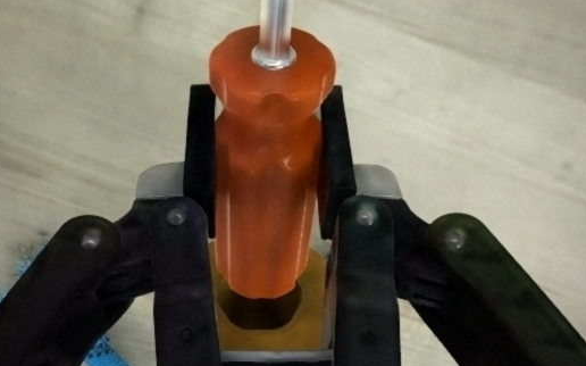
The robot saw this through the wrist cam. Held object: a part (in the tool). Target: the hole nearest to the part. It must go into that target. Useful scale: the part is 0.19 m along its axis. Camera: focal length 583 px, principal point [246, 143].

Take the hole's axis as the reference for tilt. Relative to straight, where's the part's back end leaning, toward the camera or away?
It's leaning toward the camera.

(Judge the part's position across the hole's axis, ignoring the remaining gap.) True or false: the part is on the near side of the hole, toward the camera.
True
